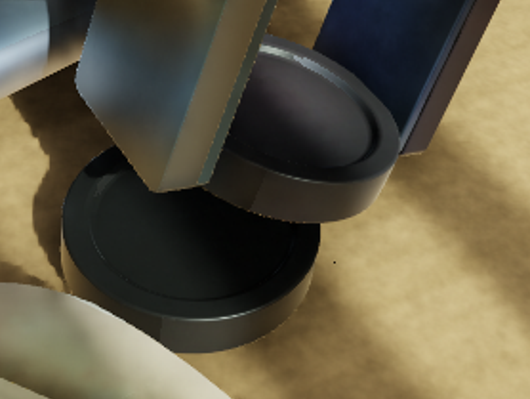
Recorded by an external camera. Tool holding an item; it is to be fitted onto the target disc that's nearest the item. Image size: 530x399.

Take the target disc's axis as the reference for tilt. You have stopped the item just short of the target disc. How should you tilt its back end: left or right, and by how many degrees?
Left, 11°
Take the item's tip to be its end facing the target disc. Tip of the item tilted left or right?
Left
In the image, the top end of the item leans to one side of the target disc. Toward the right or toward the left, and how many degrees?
Toward the right, 11°
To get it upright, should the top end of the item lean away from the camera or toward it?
toward
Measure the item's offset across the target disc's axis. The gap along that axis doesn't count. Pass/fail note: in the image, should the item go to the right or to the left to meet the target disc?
To the left
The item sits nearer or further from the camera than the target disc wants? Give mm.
Further, 9.4 mm.
